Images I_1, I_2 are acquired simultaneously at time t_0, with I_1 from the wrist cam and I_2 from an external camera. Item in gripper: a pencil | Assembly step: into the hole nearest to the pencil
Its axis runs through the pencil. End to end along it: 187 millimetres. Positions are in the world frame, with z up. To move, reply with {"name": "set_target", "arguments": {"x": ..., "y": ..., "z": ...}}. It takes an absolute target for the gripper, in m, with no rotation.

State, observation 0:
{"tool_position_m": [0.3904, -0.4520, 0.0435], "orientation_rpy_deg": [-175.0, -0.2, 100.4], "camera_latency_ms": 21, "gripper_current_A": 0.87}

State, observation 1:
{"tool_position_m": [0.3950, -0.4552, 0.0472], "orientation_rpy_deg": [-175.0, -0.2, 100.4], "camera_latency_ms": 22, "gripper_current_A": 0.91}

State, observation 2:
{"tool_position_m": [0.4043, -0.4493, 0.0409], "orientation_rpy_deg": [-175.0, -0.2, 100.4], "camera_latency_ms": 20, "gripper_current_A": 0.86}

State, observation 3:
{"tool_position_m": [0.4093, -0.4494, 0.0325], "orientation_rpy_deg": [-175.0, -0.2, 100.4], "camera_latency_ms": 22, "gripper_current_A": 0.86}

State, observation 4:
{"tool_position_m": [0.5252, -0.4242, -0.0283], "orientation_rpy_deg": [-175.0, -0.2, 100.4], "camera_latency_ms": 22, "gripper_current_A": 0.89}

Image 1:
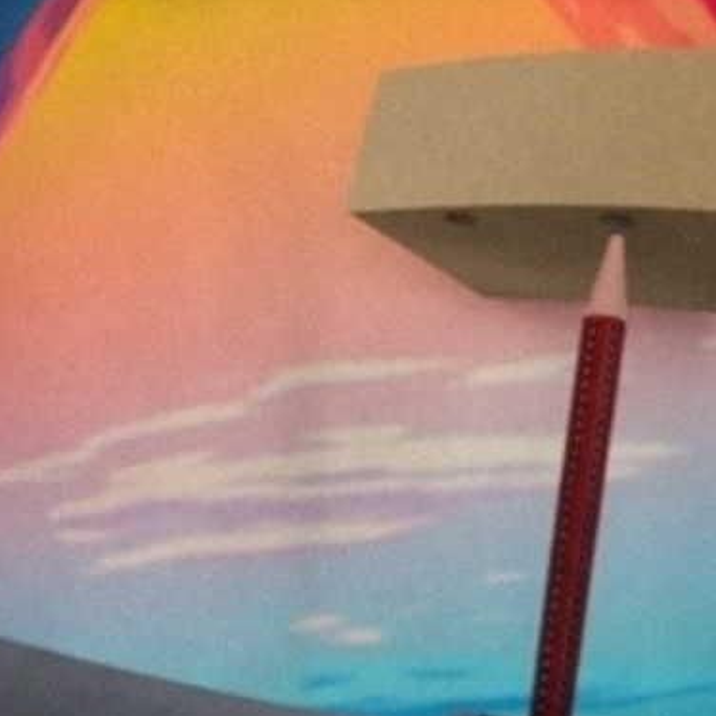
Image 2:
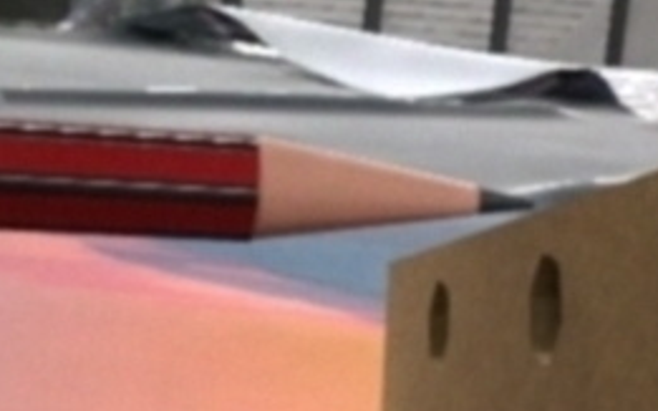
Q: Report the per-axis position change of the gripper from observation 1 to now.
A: [0.1302, 0.0310, -0.0755]
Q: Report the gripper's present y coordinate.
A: -0.4242 m
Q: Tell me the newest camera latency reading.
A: 22 ms
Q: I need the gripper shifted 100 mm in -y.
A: {"name": "set_target", "arguments": {"x": 0.5252, "y": -0.5242, "z": -0.0283}}
